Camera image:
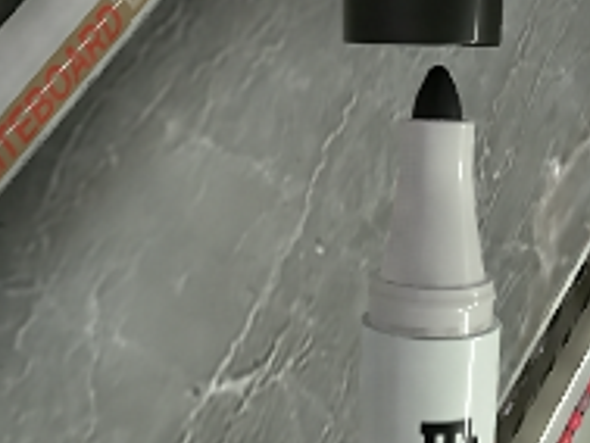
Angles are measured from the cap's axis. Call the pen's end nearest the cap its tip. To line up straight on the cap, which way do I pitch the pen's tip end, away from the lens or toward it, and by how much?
Toward the lens, 4°

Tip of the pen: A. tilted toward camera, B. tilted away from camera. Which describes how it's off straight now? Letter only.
B

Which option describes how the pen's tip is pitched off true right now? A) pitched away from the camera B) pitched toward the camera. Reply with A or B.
A

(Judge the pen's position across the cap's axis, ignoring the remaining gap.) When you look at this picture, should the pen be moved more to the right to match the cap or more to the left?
left
